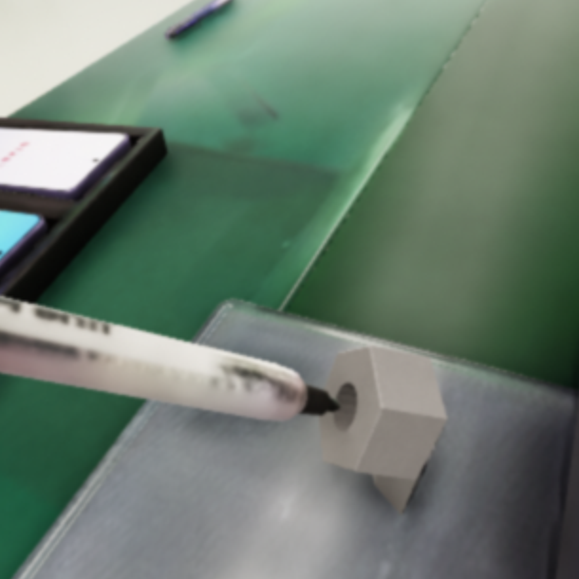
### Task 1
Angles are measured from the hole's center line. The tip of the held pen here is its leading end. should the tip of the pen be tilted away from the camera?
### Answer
no

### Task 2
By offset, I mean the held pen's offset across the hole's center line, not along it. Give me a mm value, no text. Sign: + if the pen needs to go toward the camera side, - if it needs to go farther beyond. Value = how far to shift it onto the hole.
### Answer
3.1

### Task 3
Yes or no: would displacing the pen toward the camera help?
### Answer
Yes

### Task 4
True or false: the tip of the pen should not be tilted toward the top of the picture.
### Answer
False

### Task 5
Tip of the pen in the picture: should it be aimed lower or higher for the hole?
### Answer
higher

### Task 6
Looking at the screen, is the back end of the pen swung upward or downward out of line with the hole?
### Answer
upward
